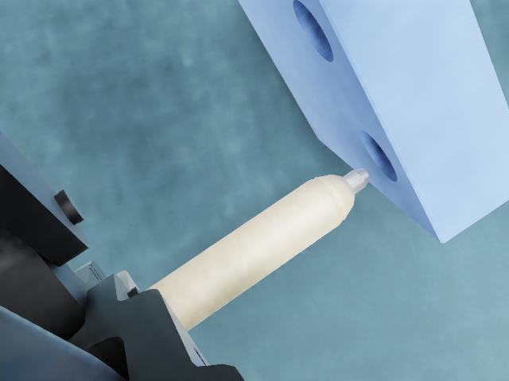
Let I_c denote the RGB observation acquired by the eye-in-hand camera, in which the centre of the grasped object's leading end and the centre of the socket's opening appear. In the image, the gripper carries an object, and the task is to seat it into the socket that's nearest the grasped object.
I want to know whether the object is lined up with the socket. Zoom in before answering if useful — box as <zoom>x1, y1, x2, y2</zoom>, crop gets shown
<zoom>200, 90, 450, 340</zoom>
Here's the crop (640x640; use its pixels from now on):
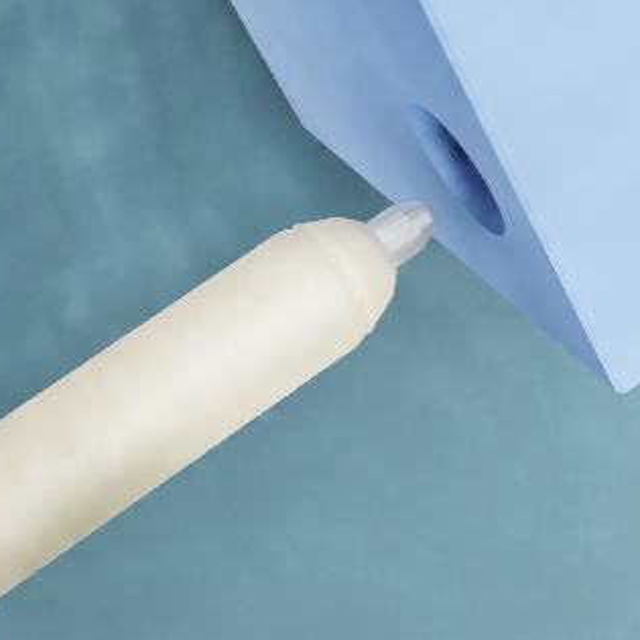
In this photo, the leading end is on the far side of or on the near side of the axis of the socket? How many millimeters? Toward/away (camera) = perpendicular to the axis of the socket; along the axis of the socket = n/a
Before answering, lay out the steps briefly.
Leading end at [426, 213], socket at [455, 169]
Gap along the axis ≈ 4.7 mm
Pushed straight in, it lands at [467, 185]
Its miss has a component of 0.4 px to the near side
Scale that way ≈ 2.24 px/mm
Offset = 0.4 / 2.24 = 0.2 mm
Answer: 0.2 mm to the near side
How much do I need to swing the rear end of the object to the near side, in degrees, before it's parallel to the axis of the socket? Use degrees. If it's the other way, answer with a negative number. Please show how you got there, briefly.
If it were straight, the object would be seen about 80° from end-on
It's seen about 69° from end-on
Its rear end leans 80 - 69 = 11° to the near side, so its leading end points to the far side
Answer: -11
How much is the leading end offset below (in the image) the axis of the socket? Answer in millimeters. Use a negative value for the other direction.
1.9
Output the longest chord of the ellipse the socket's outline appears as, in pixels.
161
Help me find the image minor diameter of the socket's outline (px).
34
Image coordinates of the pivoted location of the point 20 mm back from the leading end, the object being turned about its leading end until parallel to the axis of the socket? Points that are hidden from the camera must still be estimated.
[251, 332]
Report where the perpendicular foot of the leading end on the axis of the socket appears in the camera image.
[414, 197]
